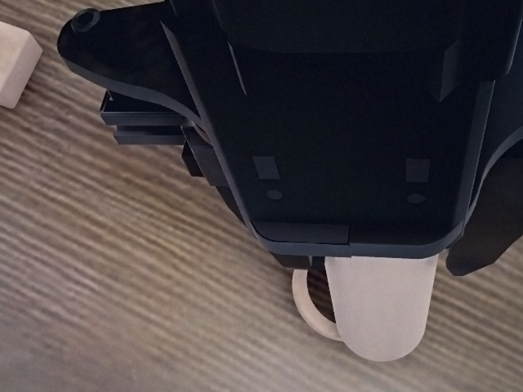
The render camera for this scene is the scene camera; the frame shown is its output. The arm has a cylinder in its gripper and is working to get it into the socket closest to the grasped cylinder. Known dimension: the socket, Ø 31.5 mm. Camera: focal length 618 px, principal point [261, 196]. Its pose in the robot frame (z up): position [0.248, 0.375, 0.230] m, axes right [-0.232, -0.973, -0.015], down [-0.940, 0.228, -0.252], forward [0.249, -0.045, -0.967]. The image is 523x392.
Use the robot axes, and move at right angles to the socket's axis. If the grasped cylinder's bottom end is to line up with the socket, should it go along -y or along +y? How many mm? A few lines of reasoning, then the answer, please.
Move right ≈ -7.9 mm, along [-0.23, -0.97, 0.00]
Move down in the image ≈ -13.1 mm, along [-0.97, 0.23, 0.00]
y: -7.9 × -0.97 + -13.1 × 0.23 = 4.6 mm
=> +y, 4.6 mm
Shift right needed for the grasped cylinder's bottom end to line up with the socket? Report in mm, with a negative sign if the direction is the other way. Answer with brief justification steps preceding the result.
Leading end at [380, 317], socket at [352, 280]
Gap along the axis ≈ 5.8 mm
Pushed straight in, it lands at [377, 319]
Its miss has a component of 23.2 px right
Scale that way ≈ 2.93 px/mm
Offset = 23.2 / 2.93 = 7.9 mm
=> -7.9
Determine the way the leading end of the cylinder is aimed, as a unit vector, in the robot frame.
[-0.30, -0.08, -0.95]
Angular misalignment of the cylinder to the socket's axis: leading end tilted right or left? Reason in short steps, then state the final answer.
Leading end at [380, 317]
30 mm back along its center line: [379, 282]
If it were straight, that would be at [398, 311]
The difference has a component of 15.9 px left
At about 3.5 px/mm, that's 15.9 / 3.5 = 4.5 mm
Its back end leans asin(4.5 / 30) = 9° that way, so its leading end points right
=> right
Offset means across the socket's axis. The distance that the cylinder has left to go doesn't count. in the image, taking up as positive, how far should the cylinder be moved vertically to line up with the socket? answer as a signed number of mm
+13.1 mm
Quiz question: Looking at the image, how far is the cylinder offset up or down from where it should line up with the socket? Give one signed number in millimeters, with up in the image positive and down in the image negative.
-13.1 mm
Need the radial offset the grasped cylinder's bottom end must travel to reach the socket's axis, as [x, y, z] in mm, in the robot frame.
[14.5, 4.7, 0.0]
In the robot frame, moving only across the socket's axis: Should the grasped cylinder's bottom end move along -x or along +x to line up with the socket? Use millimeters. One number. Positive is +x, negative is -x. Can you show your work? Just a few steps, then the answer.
Move right ≈ -7.9 mm, along [-0.23, -0.97, 0.00]
Move down in the image ≈ -13.1 mm, along [-0.97, 0.23, 0.00]
x: -7.9 × -0.23 + -13.1 × -0.97 = 14.5 mm
=> 14.5
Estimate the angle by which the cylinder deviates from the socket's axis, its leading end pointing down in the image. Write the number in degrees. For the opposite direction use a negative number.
16
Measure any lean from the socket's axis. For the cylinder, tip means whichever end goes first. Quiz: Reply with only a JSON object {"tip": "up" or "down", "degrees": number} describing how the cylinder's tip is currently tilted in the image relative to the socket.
{"tip": "down", "degrees": 16}
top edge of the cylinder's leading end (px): [378, 277]
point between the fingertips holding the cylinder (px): [379, 222]
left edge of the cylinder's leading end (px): [335, 320]
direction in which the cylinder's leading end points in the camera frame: [0.17, 0.51, 0.85]
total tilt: 18 deg
